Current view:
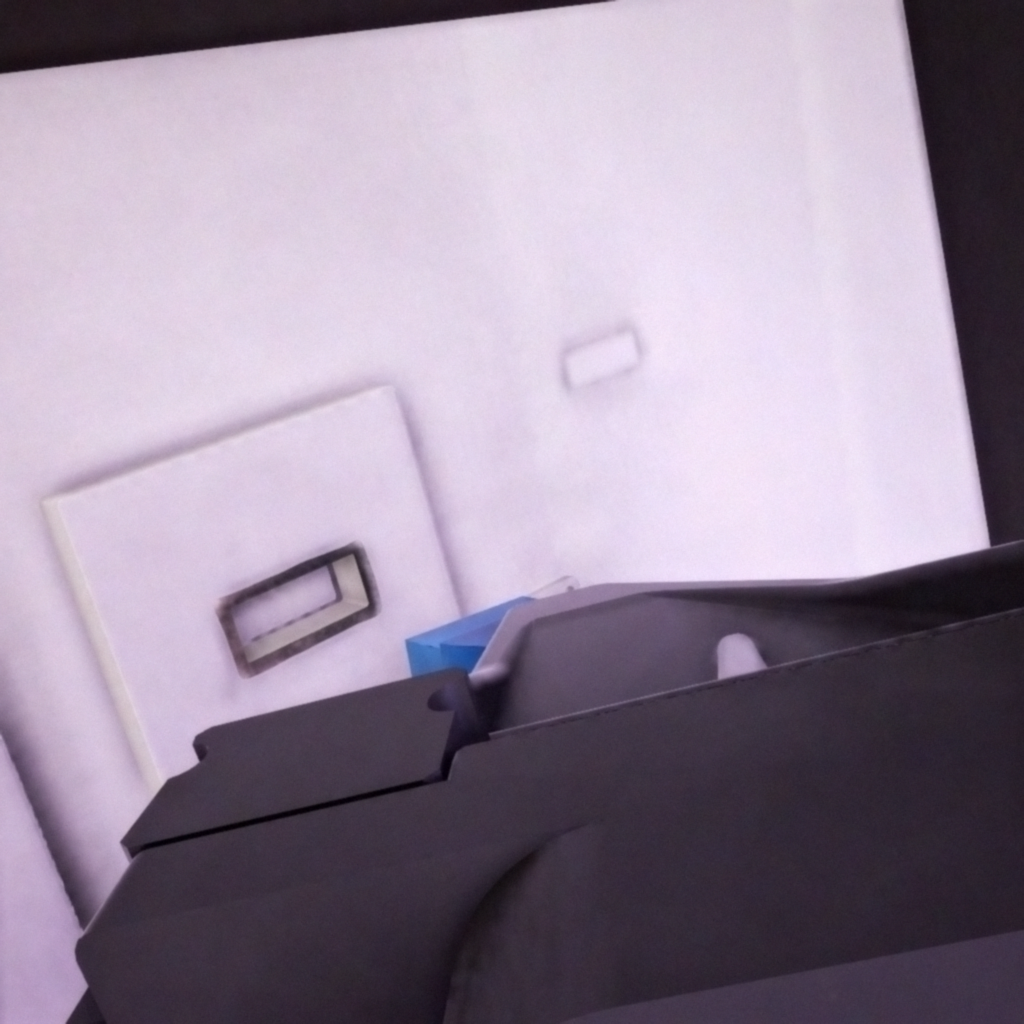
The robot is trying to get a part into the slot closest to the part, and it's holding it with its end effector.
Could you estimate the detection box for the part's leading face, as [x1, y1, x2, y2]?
[404, 595, 530, 691]
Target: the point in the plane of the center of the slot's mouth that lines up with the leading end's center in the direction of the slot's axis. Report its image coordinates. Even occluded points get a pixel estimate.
x=362, y=617
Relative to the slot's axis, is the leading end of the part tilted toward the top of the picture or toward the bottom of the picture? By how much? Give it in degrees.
up, 0.4°
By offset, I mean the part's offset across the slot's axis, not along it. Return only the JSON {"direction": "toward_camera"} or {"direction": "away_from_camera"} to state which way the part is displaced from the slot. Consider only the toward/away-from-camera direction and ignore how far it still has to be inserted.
{"direction": "away_from_camera"}
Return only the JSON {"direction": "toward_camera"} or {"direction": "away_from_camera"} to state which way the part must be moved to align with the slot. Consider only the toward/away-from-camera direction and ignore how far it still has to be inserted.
{"direction": "toward_camera"}
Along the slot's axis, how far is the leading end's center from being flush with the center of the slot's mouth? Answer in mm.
27 mm
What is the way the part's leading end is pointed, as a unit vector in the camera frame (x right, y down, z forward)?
[-0.61, -0.05, 0.79]
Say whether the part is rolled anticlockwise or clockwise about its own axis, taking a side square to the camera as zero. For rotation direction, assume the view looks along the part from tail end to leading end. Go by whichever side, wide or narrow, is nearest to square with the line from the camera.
anticlockwise
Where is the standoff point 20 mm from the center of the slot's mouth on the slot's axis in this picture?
x=377, y=623
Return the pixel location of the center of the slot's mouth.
x=303, y=606
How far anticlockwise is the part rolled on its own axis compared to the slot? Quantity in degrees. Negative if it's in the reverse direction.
-6.7
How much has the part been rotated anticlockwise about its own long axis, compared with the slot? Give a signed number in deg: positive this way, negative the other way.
-6.7
